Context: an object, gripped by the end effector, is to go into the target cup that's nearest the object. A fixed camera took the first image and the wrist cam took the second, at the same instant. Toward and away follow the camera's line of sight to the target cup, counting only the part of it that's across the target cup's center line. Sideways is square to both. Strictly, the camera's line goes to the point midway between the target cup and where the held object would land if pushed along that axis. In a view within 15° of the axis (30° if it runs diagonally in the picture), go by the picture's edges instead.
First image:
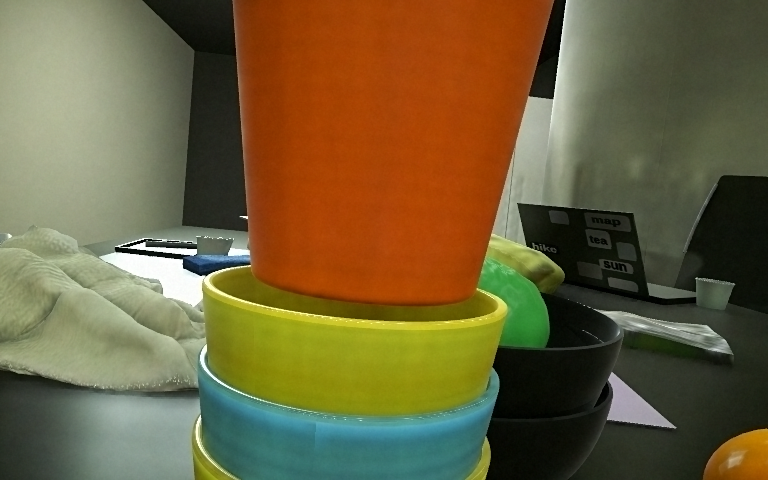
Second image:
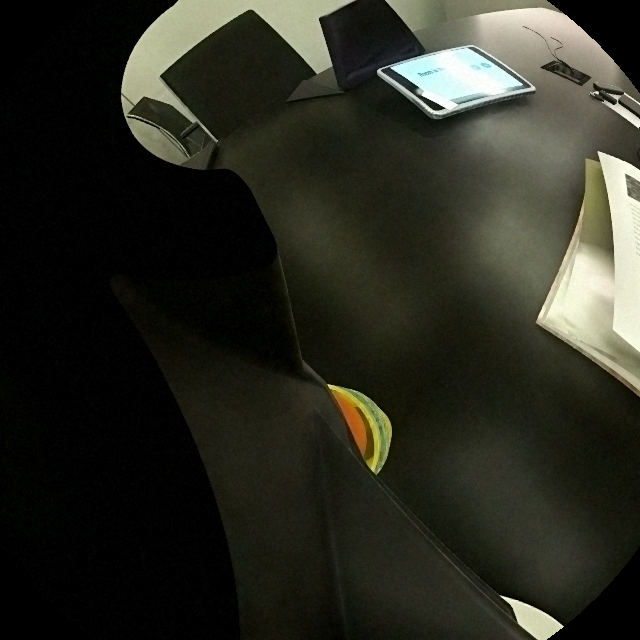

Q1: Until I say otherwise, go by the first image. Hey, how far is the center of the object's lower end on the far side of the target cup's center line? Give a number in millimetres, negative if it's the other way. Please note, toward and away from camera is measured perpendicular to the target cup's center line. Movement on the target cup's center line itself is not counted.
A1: -8
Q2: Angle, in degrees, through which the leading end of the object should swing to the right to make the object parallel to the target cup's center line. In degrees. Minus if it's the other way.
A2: 0
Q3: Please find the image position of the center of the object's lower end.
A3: (363, 284)
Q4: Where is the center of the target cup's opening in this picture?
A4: (357, 287)
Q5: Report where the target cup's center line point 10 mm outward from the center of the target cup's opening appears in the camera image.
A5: (361, 249)
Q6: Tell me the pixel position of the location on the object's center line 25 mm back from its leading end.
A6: (373, 184)
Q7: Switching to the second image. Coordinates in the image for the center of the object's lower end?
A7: (321, 438)
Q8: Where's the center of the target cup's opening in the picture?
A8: (313, 446)
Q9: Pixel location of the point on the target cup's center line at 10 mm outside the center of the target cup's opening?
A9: (306, 448)
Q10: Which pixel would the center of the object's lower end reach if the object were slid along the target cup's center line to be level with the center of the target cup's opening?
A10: (322, 437)
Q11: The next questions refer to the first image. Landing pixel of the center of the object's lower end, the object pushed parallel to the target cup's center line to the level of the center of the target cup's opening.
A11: (363, 293)
